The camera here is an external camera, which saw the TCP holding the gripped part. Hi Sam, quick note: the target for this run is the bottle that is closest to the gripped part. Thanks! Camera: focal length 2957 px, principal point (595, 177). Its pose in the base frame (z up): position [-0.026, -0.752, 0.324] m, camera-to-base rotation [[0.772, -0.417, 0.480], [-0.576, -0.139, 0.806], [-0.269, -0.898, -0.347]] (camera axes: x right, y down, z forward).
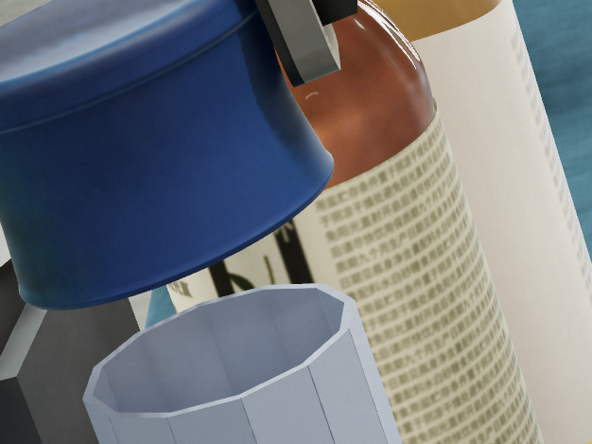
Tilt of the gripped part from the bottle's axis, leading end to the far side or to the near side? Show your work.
If it were straight, the gripped part would be seen about 71° from end-on
It's seen about 75° from end-on
Its tail end leans 75 - 71 = 4° to the far side, so its leading end points to the near side
Final answer: Near side

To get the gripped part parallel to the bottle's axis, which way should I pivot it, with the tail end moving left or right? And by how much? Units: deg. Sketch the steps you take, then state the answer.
Leading end at (179, 229)
30 mm back along its center line: (91, 33)
If it were straight, that would be at (108, 30)
The difference has a component of 16.6 px left
At about 7.48 px/mm, that's 16.6 / 7.48 = 2.2 mm
Its tail end leans asin(2.2 / 30) = 4° that way, so its leading end points right
Final answer: Right, 4°

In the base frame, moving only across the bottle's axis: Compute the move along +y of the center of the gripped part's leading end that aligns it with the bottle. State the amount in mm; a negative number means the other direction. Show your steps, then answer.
Move right ≈ -0.3 mm, along [0.92, -0.38, 0.00]
Move to the far side ≈ -3.4 mm, along [0.38, 0.92, 0.00]
y: -0.3 × -0.38 + -3.4 × 0.92 = -3.0 mm
Final answer: -3.0

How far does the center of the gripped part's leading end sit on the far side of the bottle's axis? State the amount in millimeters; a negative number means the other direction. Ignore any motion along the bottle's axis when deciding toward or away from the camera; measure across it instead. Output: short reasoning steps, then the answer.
Leading end at (179, 229), bottle at (219, 348)
Gap along the axis ≈ 17.3 mm
Pushed straight on, it lands at (218, 339)
Its miss has a component of 8.7 px to the far side
Scale that way ≈ 2.58 px/mm
Offset = 8.7 / 2.58 = 3.4 mm
Final answer: 3.4

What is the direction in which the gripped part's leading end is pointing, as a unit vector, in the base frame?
[0.05, -0.08, -1.00]
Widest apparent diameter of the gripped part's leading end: 341 px
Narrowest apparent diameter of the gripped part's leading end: 90 px
